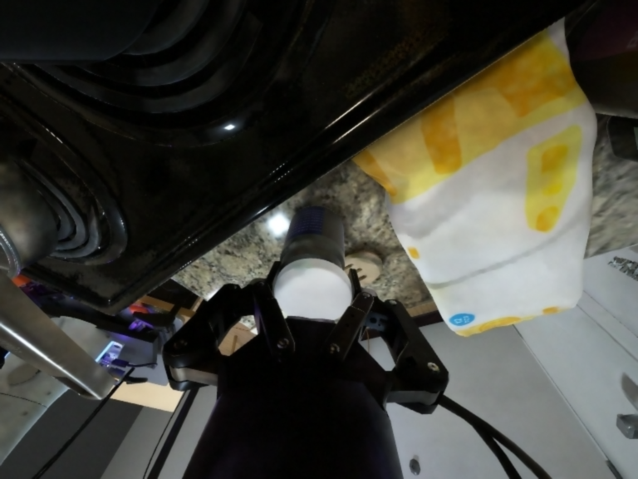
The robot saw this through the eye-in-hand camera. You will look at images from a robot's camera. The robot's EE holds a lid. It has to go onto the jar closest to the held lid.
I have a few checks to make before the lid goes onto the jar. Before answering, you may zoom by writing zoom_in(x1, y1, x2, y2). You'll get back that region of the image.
zoom_in(260, 220, 400, 360)
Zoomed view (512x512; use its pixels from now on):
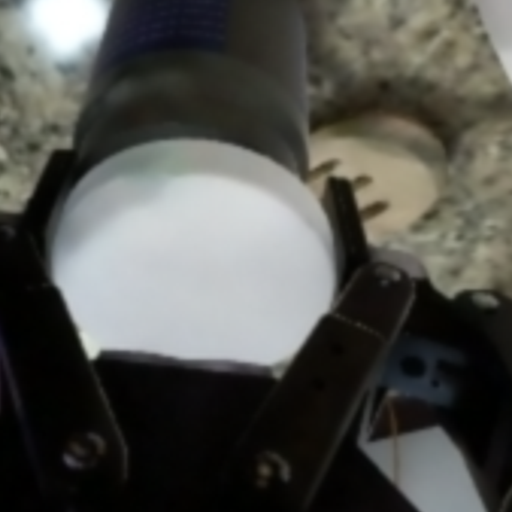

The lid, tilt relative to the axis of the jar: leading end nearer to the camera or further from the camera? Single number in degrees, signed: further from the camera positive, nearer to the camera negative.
7

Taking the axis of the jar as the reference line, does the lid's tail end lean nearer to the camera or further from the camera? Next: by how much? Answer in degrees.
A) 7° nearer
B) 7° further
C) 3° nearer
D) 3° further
A

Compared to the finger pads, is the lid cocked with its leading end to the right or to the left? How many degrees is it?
1° right
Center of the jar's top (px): [183, 211]
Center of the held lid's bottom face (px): [195, 250]
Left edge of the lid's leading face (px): [58, 231]
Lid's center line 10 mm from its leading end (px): [191, 282]
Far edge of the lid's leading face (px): [182, 342]
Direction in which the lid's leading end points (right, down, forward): [0.06, -0.51, 0.86]
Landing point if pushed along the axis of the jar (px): [200, 213]
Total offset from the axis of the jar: 4.2 mm
